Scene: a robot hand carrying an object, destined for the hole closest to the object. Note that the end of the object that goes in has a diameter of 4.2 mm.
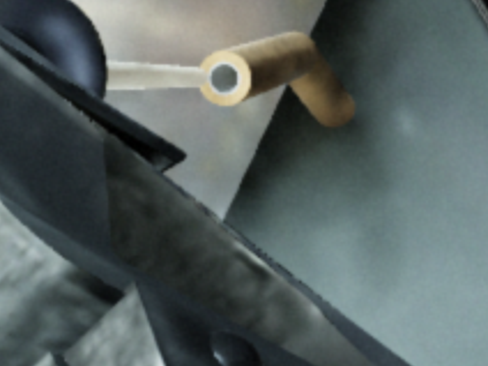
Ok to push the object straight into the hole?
No. Tilt the object's back end 6° toward the bottom of the picture and 3° away from the viewer, pivoting on its leading end. Move the object 2 mm toward the bottom of the picture and 4 mm toward the viewer. Then slide it straight in.
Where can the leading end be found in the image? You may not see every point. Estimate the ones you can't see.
x=200, y=77
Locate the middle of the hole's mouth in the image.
x=224, y=78
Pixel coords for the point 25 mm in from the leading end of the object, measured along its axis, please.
x=157, y=76
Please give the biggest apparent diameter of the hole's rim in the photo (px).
29
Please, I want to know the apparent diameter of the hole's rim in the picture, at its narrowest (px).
27
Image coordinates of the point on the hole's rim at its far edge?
x=211, y=82
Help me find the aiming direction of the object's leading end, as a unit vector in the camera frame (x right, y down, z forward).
[0.38, -0.01, 0.93]
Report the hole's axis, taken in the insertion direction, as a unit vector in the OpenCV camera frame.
[0.39, -0.12, 0.91]
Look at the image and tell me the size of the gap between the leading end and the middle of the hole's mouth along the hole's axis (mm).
3
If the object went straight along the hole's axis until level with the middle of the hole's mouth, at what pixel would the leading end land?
x=204, y=76
